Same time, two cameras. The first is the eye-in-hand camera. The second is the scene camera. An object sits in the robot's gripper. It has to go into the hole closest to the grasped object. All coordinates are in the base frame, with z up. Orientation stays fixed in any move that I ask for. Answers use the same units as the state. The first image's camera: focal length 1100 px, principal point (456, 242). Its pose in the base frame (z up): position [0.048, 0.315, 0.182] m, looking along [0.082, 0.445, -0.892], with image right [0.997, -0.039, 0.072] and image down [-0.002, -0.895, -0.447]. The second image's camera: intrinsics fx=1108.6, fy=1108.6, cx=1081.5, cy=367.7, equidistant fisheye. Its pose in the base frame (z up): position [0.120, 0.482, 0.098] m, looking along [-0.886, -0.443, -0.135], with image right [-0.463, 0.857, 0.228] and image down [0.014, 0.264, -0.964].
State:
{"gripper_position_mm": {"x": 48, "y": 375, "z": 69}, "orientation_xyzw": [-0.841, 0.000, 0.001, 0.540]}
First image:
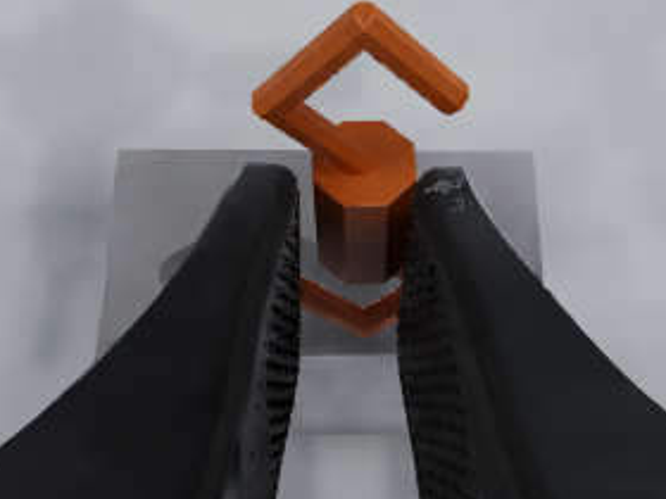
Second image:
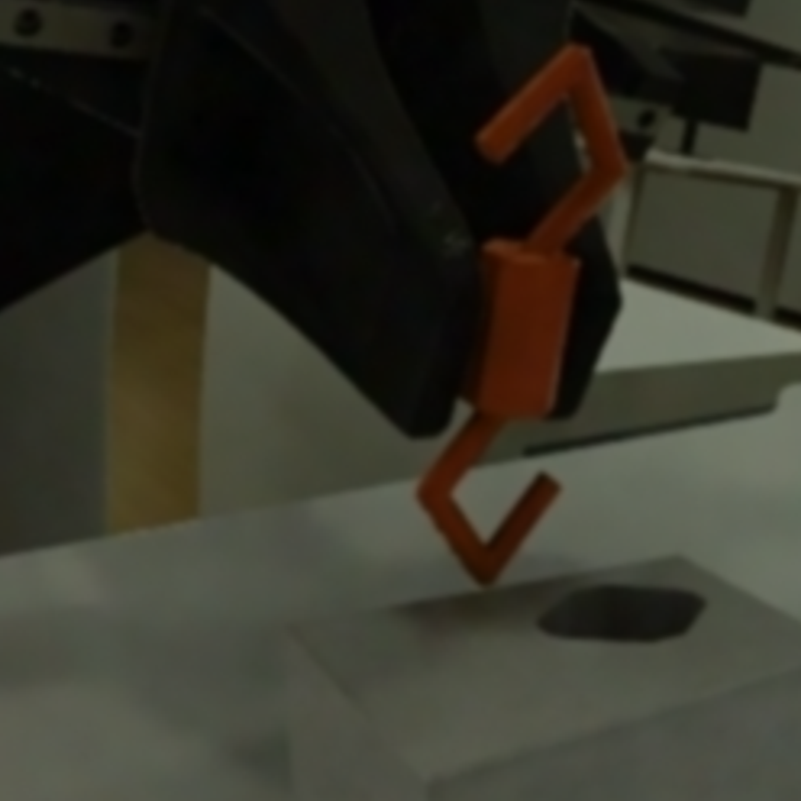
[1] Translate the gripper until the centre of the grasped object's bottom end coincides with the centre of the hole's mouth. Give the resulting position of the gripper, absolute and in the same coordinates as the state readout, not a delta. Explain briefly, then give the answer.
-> Now at {"x": 48, "y": 375, "z": 69}
Move by {"x": -16, "y": 10, "z": -2}
x: 48 - 16 = 32
y: 375 + 10 = 385
z: 69 - 2 = 67
Final answer: {"x": 32, "y": 385, "z": 67}
